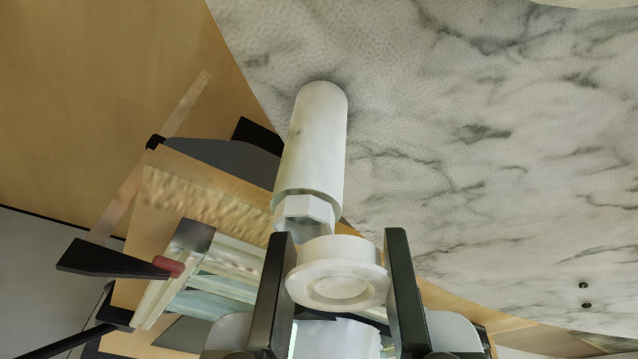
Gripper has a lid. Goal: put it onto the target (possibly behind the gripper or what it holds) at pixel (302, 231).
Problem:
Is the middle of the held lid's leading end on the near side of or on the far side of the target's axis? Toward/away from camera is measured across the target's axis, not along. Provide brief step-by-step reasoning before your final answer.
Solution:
Leading end at [338, 256], target at [302, 231]
Gap along the axis ≈ 9.3 mm
Pushed straight on, it lands at [340, 233]
Its miss has a component of 1.7 px to the near side
Scale that way ≈ 1.42 px/mm
Offset = 1.7 / 1.42 = 1.2 mm
Final answer: Near side
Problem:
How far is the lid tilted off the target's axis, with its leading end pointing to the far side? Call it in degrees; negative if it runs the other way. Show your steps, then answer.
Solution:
Leading end at [338, 256]
10 mm back along its center line: [339, 285]
If it were straight, that would be at [337, 285]
The difference has a component of 0.7 px to the near side
At about 1.22 px/mm, that's 0.7 / 1.22 = 0.6 mm
Its tail end leans asin(0.6 / 10) = 3° that way, so its leading end points to the far side
Final answer: +3
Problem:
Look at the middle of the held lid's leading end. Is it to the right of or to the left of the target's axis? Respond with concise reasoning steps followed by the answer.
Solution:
Leading end at [338, 256], target at [302, 231]
Gap along the axis ≈ 9.3 mm
Pushed straight on, it lands at [340, 233]
Its miss has a component of 37.2 px right
Scale that way ≈ 2.74 px/mm
Offset = 37.2 / 2.74 = 13.6 mm
Final answer: Right
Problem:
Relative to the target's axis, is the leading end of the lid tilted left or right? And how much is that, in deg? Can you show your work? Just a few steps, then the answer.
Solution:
Leading end at [338, 256]
10 mm back along its center line: [339, 285]
If it were straight, that would be at [337, 285]
The difference has a component of 1.8 px right
At about 3.13 px/mm, that's 1.8 / 3.13 = 0.6 mm
Its tail end leans asin(0.6 / 10) = 3° that way, so its leading end points left
Final answer: Left, 3°
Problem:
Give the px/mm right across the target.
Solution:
2.7
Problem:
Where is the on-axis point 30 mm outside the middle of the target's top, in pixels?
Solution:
[290, 317]
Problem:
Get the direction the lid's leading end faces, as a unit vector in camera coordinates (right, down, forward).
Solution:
[0.03, -0.72, 0.69]
